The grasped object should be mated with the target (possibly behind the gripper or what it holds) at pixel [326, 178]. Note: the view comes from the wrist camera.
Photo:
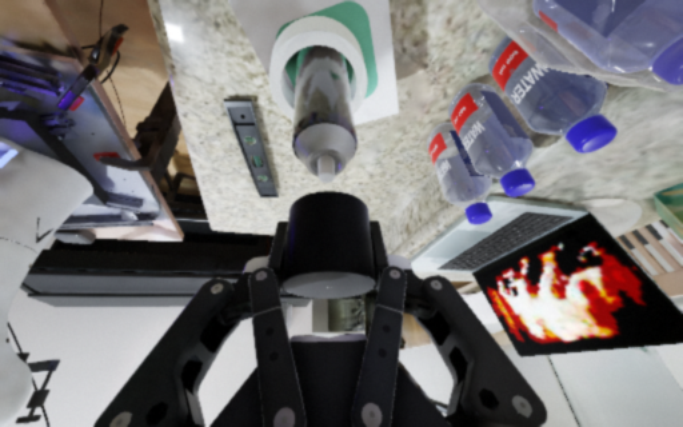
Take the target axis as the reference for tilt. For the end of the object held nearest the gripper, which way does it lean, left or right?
left
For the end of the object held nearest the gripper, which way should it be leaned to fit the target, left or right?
right
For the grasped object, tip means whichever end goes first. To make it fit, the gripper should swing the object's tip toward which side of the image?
Left
